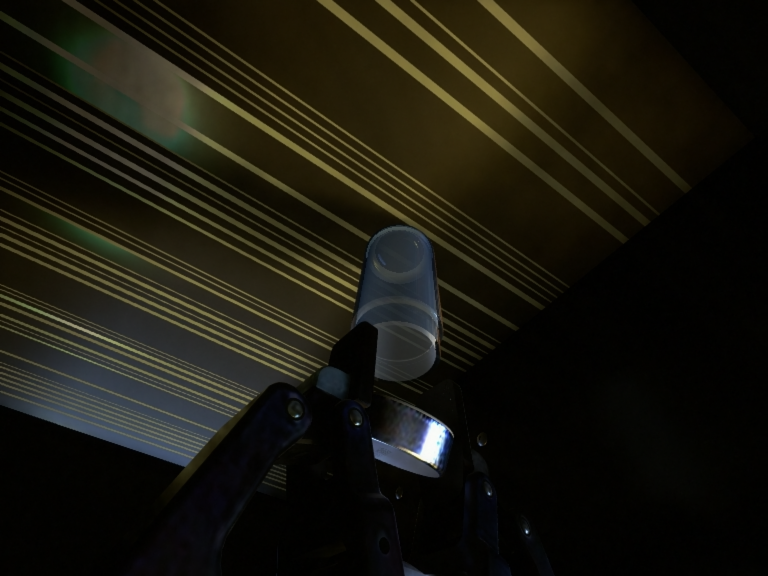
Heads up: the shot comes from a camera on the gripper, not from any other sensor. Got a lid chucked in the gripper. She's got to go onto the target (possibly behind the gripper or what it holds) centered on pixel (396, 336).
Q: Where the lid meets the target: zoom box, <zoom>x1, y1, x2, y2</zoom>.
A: <zoom>250, 240, 520, 510</zoom>
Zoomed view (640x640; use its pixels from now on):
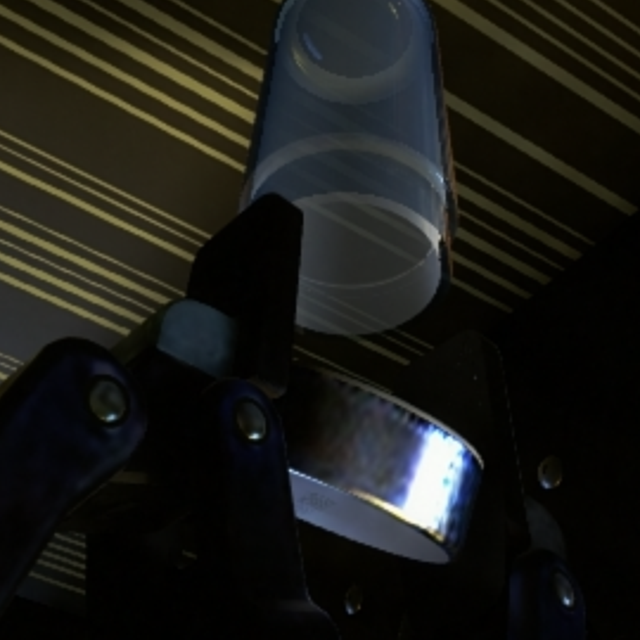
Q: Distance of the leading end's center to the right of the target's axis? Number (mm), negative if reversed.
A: +0.5
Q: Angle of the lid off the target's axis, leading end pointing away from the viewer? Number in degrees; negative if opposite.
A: -21
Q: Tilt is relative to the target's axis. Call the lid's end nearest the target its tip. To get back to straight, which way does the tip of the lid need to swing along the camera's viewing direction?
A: Away from the camera
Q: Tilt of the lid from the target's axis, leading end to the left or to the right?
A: right
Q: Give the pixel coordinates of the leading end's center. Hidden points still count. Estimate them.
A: (343, 415)
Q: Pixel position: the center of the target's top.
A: (347, 228)
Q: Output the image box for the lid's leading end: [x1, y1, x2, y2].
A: [212, 349, 484, 475]
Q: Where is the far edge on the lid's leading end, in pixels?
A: (356, 451)
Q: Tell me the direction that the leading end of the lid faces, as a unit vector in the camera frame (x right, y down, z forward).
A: [0.36, -0.79, 0.50]
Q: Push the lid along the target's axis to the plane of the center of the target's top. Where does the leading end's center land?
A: (349, 228)
